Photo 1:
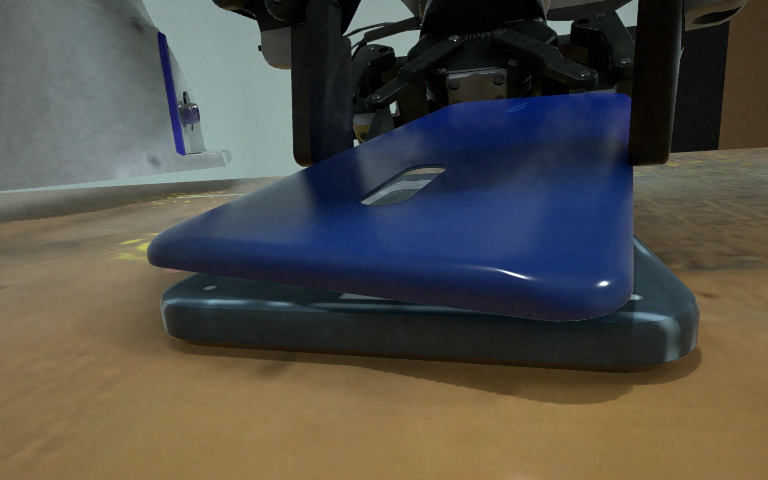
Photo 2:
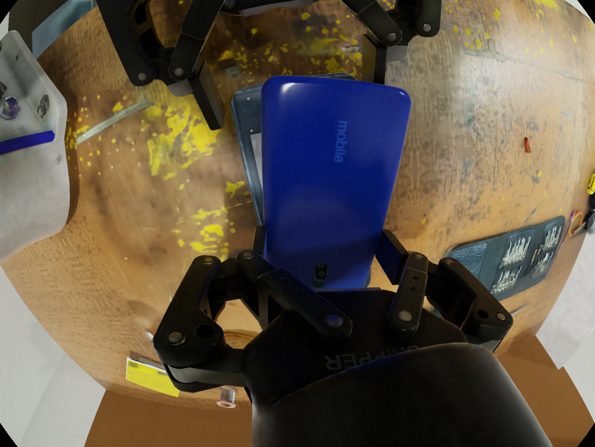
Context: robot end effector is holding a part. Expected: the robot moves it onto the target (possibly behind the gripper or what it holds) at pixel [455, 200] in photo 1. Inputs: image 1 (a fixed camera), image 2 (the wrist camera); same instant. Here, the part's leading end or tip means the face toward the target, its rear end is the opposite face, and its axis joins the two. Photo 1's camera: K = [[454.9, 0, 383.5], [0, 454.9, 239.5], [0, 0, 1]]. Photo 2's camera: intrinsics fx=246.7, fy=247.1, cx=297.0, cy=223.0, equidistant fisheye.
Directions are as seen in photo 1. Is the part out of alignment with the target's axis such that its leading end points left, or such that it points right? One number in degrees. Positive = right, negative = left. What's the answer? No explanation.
1
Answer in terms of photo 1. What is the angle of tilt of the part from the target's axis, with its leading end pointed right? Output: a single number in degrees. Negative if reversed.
1
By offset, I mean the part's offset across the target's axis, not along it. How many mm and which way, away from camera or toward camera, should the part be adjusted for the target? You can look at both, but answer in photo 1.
3.1 mm away from the camera.
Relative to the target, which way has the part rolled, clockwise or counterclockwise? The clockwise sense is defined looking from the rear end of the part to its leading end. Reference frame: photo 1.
Clockwise
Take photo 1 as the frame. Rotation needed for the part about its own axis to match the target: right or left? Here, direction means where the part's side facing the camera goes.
Right
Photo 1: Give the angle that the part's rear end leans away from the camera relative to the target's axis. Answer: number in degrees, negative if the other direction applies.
-8
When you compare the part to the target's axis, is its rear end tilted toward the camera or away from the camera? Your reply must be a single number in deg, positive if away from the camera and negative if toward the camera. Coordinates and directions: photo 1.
-8
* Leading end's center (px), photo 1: (476, 151)
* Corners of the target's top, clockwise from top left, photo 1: (123, 303), (396, 174), (568, 165), (737, 325)
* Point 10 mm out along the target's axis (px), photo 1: (453, 167)
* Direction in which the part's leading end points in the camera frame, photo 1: [0.12, 0.92, 0.37]
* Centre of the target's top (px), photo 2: (313, 207)
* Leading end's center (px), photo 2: (326, 218)
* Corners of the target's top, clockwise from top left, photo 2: (226, 91), (358, 70), (371, 290), (280, 303)
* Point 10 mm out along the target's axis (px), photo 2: (314, 214)
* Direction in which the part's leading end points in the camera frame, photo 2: [-0.04, -0.58, 0.81]
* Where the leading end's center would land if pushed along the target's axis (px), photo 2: (324, 209)
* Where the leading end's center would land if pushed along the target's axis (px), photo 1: (478, 200)
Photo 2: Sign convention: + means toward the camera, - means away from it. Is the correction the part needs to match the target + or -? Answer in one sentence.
The correction is +.
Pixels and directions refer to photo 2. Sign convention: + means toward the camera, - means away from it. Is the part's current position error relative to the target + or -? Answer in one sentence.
The error is -.
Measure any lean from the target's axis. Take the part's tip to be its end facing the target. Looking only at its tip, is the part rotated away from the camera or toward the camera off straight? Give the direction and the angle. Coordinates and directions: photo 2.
Toward the camera, 8°
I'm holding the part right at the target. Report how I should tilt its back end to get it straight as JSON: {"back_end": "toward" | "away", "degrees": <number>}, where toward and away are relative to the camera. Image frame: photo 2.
{"back_end": "toward", "degrees": 8}
